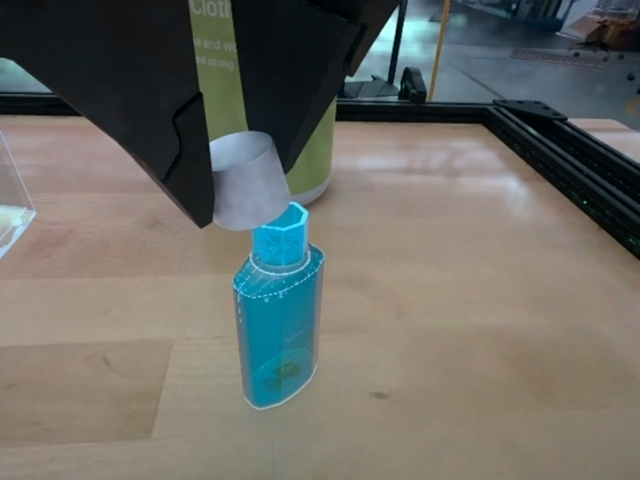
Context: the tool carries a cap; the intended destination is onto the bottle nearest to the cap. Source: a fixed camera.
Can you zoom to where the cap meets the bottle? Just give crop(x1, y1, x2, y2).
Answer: crop(160, 110, 340, 290)
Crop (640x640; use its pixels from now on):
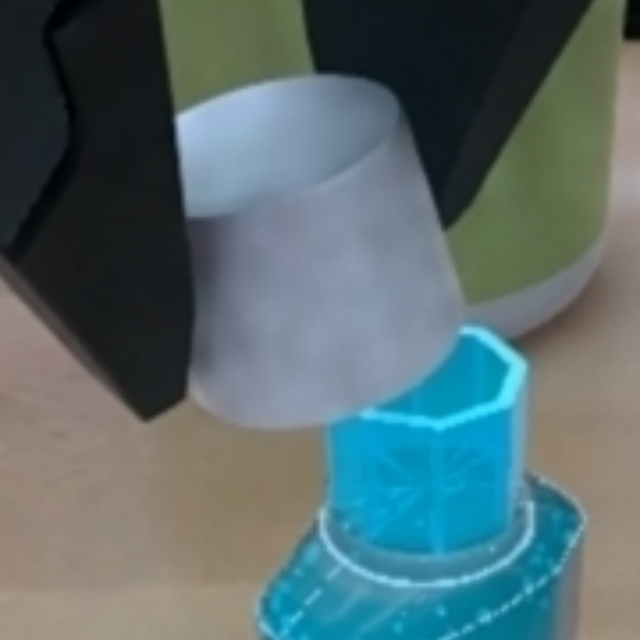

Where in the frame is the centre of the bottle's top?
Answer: (426, 371)

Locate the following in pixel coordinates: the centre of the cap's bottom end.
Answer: (328, 342)

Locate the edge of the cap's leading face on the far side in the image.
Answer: (329, 271)

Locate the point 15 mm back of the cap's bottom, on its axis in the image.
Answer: (269, 178)

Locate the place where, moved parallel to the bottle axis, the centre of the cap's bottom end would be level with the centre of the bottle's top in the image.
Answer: (332, 416)

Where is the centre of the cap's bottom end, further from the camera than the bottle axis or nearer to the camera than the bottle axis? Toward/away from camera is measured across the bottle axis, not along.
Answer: nearer

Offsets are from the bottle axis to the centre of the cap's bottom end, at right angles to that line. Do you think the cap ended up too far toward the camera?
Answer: Yes

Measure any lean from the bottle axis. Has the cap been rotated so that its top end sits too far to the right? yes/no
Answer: no

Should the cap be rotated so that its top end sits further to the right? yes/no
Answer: yes
